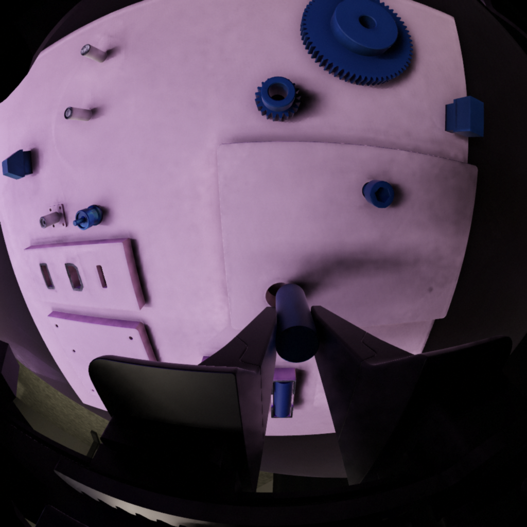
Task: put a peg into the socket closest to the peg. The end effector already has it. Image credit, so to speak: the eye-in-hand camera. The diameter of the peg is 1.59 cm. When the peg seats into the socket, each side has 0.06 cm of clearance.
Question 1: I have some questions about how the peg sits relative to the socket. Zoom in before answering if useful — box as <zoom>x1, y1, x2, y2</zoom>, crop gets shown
<zoom>220, 240, 370, 390</zoom>
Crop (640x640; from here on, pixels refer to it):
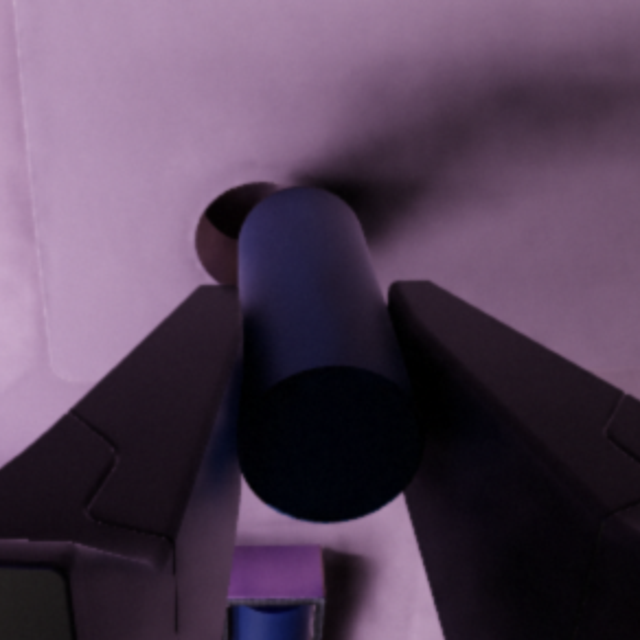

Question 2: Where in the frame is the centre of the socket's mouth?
(261, 241)

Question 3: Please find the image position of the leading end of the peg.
(300, 244)

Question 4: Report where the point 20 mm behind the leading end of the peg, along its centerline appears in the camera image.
(310, 308)

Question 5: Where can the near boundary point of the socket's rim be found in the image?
(256, 183)

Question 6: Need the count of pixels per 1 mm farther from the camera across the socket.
6.5

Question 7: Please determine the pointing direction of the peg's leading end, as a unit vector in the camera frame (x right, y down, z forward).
[0.05, -0.22, 0.97]

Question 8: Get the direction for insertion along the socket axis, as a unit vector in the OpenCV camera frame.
[0.04, -0.39, 0.92]

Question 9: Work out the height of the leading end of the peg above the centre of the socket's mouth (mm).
4.4

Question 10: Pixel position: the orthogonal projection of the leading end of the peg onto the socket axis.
(262, 258)

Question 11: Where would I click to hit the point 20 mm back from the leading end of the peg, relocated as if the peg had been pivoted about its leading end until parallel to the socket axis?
(311, 337)

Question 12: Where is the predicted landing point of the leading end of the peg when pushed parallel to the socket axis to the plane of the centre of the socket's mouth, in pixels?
(298, 226)

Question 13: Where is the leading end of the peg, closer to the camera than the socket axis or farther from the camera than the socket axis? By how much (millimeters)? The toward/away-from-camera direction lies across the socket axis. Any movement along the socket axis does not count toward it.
1.7 mm closer

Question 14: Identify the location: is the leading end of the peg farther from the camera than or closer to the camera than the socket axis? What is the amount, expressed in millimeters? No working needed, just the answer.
1.7 mm closer

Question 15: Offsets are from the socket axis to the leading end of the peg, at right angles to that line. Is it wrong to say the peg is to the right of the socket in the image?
No

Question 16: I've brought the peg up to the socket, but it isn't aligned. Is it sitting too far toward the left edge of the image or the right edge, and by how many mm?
The right edge, 5.0 mm

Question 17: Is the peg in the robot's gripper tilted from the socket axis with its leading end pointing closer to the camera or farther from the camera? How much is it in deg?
10° farther

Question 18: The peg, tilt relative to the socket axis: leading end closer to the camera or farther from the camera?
farther
